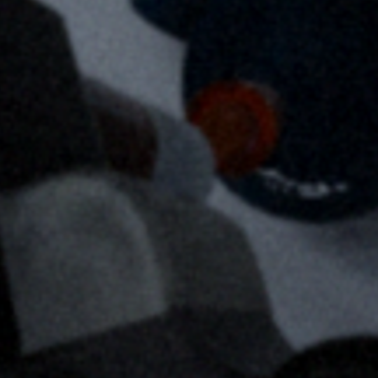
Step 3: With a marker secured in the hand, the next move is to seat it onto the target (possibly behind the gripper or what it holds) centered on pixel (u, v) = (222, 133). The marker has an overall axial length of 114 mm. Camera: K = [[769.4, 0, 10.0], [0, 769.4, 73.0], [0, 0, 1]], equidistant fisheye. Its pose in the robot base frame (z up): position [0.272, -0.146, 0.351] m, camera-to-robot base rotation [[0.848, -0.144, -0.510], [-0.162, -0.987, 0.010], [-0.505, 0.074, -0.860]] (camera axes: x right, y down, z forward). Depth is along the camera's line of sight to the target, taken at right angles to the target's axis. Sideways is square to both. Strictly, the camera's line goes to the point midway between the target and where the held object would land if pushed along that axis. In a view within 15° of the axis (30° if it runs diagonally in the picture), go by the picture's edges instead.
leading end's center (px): (163, 176)
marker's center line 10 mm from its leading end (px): (130, 163)
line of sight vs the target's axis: 17°
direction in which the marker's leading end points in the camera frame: [0.64, 0.29, 0.71]
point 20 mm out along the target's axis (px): (191, 151)
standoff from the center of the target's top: 27.0 mm
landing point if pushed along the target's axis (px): (210, 148)
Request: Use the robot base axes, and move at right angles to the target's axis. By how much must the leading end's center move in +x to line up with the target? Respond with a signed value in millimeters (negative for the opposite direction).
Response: 2.7
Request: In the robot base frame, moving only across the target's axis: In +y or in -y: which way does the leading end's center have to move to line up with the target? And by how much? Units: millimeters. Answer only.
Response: 2.4 mm +y
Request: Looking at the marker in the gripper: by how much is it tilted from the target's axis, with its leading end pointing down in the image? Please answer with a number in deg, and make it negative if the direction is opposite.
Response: 24
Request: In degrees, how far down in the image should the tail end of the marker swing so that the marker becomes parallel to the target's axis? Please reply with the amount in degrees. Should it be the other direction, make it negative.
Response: 24
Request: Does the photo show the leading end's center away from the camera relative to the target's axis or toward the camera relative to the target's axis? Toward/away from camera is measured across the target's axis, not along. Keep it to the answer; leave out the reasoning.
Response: away
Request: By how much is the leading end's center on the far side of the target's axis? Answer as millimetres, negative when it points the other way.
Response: 3.4
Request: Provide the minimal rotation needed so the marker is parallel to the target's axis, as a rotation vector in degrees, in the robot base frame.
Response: [23, 8, 0]
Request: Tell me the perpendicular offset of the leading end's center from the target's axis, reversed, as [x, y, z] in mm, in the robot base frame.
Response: [2.7, 2.4, 0.0]
